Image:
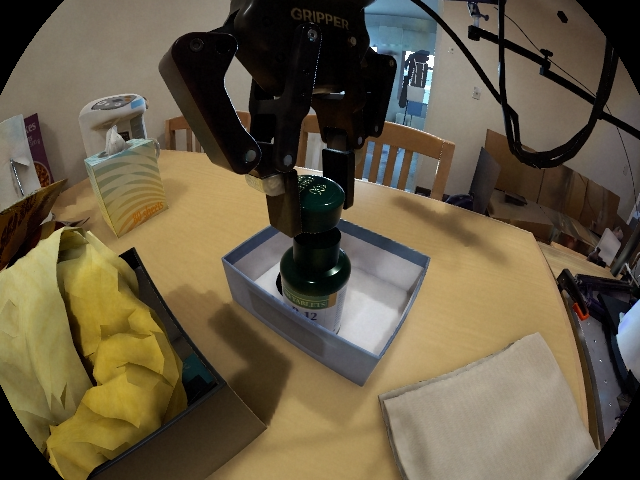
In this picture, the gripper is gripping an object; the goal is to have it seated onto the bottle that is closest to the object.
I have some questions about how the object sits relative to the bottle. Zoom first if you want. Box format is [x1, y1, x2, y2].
[240, 170, 360, 290]
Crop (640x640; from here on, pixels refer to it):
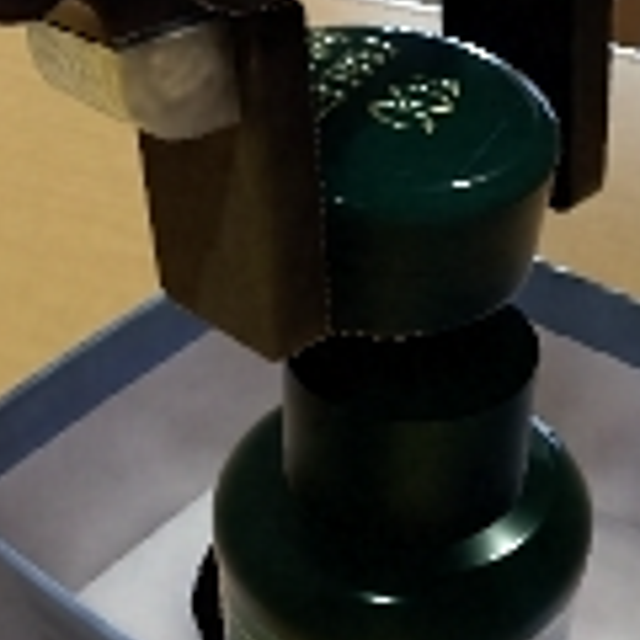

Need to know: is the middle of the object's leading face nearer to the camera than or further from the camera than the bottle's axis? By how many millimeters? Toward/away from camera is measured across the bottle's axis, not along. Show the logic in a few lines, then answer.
Leading end at [369, 229], bottle at [411, 340]
Gap along the axis ≈ 11.9 mm
Pushed straight on, it lands at [367, 312]
Its miss has a component of 26.4 px further from the camera
Scale that way ≈ 4.7 px/mm
Offset = 26.4 / 4.7 = 5.6 mm
Answer: Further, 5.6 mm

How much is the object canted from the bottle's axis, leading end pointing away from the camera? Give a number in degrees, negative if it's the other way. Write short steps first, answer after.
Leading end at [369, 229]
10 mm back along its center line: [378, 159]
If it were straight, that would be at [371, 154]
The difference has a component of 4.2 px nearer to the camera
At about 4.02 px/mm, that's 4.2 / 4.02 = 1.0 mm
Its rear end leans asin(1.0 / 10) = 6° that way, so its leading end points further from the camera
Answer: 6

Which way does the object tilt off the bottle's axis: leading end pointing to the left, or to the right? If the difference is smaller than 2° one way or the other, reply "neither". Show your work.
Leading end at [369, 229]
10 mm back along its center line: [378, 159]
If it were straight, that would be at [371, 154]
The difference has a component of 6.8 px to the right
At about 8.79 px/mm, that's 6.8 / 8.79 = 0.8 mm
Its rear end leans asin(0.8 / 10) = 5° that way, so its leading end points to the left
Answer: Left

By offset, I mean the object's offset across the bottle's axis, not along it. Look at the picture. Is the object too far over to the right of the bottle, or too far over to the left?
left
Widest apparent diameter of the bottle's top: 259 px
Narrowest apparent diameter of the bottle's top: 150 px
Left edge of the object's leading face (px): [203, 214]
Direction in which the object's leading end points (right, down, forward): [-0.12, 0.73, 0.68]
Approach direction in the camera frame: [-0.05, 0.80, 0.60]
